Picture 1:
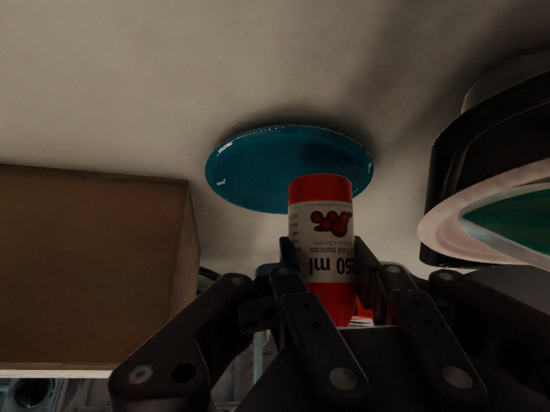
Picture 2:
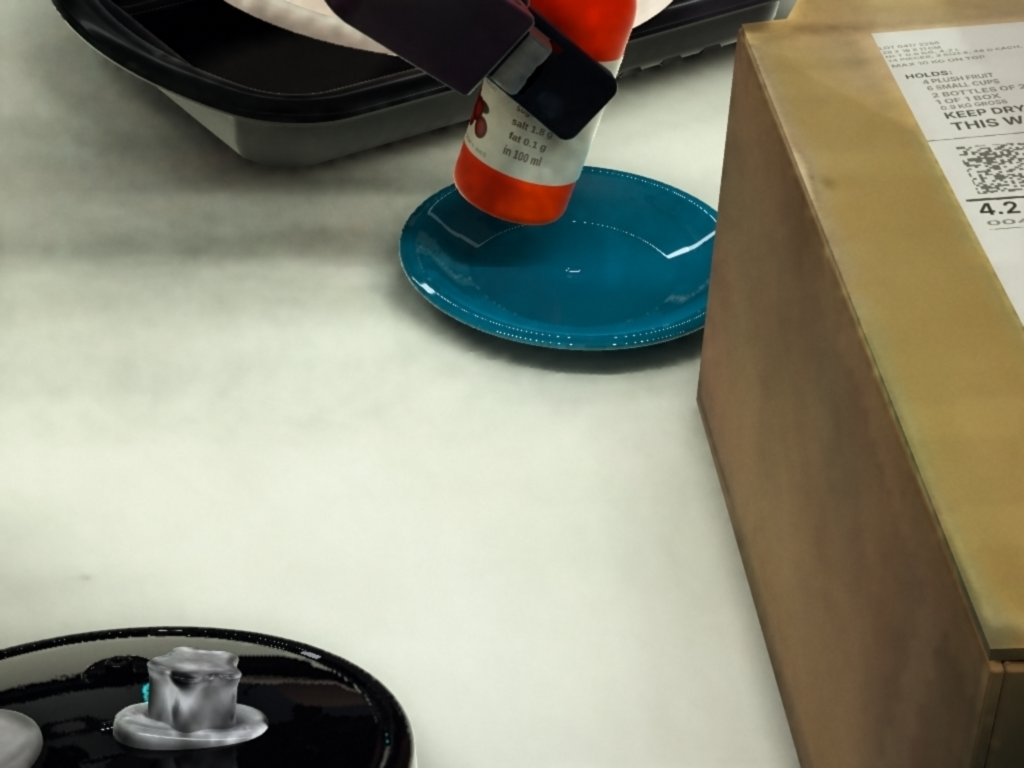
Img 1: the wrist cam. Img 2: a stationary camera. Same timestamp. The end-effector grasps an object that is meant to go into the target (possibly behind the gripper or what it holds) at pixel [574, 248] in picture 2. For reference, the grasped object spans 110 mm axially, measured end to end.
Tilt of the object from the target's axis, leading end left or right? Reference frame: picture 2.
Left
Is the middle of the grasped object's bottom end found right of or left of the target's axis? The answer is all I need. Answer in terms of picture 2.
Left
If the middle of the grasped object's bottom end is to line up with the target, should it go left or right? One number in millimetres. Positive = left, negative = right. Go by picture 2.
-20
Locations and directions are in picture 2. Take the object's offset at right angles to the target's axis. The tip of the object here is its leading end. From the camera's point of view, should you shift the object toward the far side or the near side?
The near side
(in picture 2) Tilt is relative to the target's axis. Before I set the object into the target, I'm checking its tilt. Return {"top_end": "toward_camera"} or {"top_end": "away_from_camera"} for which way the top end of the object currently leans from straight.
{"top_end": "away_from_camera"}
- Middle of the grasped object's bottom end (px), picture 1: (319, 180)
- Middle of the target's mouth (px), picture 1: (288, 181)
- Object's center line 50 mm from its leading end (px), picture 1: (321, 274)
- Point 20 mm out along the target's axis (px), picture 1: (288, 212)
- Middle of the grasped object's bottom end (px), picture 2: (506, 200)
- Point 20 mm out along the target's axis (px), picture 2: (579, 186)
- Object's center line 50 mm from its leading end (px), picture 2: (562, 41)
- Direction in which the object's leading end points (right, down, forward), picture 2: [-0.30, 0.83, 0.47]
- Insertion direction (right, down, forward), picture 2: [-0.05, 0.83, 0.56]
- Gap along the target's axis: 8 mm
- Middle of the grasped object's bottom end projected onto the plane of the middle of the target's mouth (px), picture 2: (505, 224)
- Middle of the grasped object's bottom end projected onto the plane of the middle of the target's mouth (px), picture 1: (318, 167)
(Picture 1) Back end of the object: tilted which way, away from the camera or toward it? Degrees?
Away from the camera, 15°
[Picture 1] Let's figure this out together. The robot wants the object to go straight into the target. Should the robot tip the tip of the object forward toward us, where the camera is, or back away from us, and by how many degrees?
Back away from us, 15 degrees.
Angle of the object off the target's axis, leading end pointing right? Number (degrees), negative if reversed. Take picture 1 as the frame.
1
